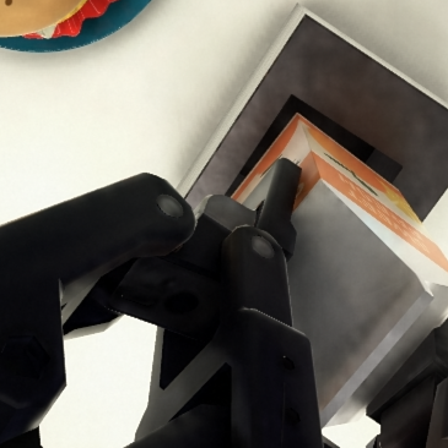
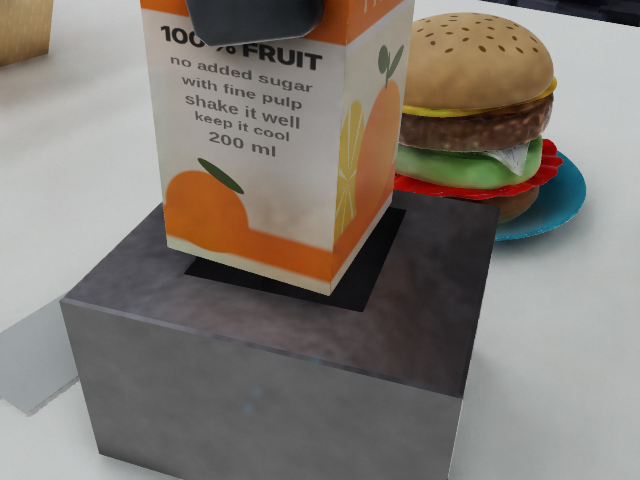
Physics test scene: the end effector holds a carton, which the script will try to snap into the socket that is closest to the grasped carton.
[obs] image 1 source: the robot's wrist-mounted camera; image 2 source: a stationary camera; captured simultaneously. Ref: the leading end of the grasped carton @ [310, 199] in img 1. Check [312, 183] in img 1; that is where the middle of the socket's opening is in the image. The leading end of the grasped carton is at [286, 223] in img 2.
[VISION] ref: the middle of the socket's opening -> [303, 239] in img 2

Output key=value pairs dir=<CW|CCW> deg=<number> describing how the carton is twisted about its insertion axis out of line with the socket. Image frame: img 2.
dir=CW deg=5
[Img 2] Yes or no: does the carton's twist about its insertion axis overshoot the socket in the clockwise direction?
Yes
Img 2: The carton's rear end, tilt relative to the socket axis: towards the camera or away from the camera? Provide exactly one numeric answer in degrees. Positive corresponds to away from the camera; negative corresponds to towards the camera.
-1
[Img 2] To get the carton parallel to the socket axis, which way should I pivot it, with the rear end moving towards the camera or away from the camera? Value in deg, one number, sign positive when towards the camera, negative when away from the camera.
-1
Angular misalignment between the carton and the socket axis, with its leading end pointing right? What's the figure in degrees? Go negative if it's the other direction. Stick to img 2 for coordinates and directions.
-2
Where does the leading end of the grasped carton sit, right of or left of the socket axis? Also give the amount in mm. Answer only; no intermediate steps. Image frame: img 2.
left, 4 mm
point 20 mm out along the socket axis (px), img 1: [317, 203]
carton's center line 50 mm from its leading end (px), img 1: [328, 257]
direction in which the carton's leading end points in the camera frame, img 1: [-0.06, -0.22, 0.97]
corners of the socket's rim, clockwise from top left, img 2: [258, 183], [406, 209], [363, 313], [183, 273]
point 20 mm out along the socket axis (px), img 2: [303, 161]
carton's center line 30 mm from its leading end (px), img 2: [290, 96]
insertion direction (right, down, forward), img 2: [-0.01, 0.83, 0.56]
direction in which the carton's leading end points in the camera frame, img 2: [-0.05, 0.82, 0.57]
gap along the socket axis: 4 mm
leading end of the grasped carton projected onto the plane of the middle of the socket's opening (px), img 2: [286, 239]
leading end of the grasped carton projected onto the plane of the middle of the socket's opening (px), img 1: [309, 194]
